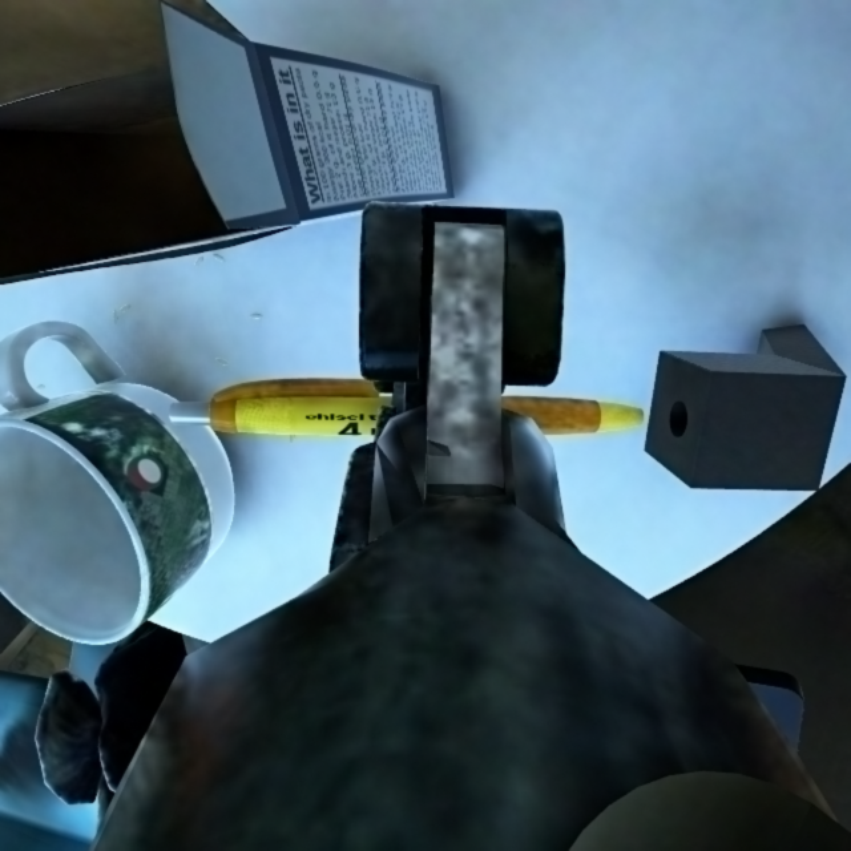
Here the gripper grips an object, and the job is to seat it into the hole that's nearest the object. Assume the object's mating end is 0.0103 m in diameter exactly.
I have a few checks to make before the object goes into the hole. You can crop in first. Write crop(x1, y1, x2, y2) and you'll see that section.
crop(500, 310, 720, 530)
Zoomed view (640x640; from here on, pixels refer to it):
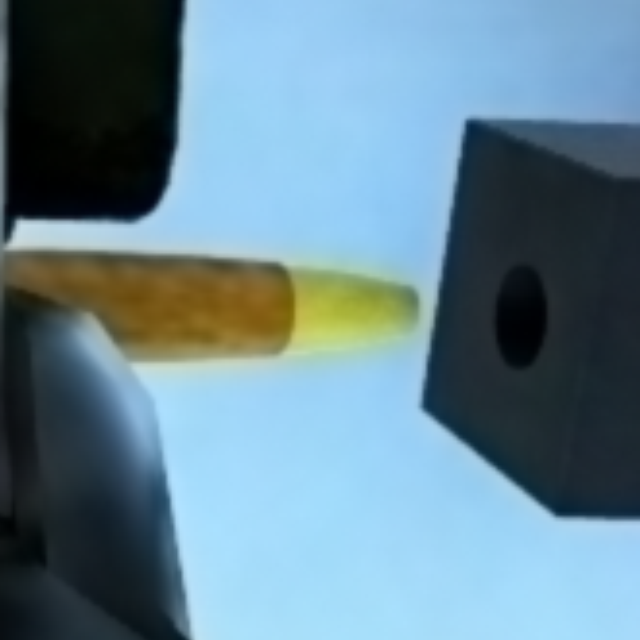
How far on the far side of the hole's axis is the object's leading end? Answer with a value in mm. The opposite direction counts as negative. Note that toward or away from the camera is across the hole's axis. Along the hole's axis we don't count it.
3.7
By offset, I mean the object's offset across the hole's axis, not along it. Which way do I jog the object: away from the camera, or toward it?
toward
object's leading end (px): (414, 310)
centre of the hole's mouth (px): (520, 316)
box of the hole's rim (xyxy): [494, 263, 546, 370]
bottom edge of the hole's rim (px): (517, 370)
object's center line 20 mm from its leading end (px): (228, 309)
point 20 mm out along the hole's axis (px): (331, 311)
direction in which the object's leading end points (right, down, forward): [1.00, 0.00, 0.09]
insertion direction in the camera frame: [1.00, 0.03, 0.08]
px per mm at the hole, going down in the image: 9.6
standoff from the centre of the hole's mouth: 9.7 mm
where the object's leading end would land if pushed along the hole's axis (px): (503, 312)
